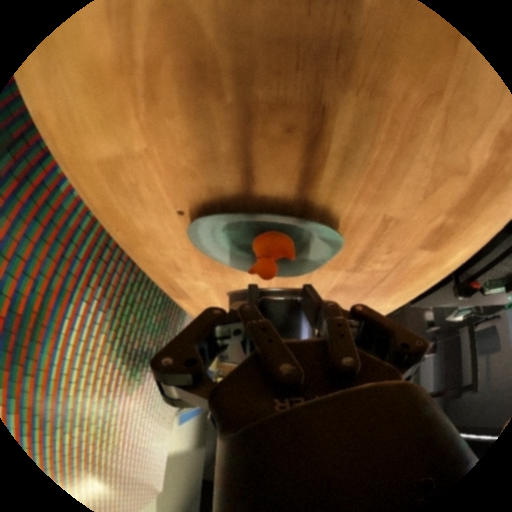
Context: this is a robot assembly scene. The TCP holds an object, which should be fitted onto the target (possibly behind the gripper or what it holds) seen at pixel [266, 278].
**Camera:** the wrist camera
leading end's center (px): [271, 293]
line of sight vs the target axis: 65°
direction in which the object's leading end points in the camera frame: [0.00, -0.96, 0.29]
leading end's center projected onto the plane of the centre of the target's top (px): [272, 282]
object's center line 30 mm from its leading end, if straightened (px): [269, 320]
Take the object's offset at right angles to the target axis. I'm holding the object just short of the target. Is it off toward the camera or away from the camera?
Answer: It's off away from the camera.
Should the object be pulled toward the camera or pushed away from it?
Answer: pulled
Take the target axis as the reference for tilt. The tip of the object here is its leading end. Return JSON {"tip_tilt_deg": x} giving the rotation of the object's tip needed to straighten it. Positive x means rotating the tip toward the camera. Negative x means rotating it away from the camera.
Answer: {"tip_tilt_deg": -14}
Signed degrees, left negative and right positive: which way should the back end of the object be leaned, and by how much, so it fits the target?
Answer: -6°
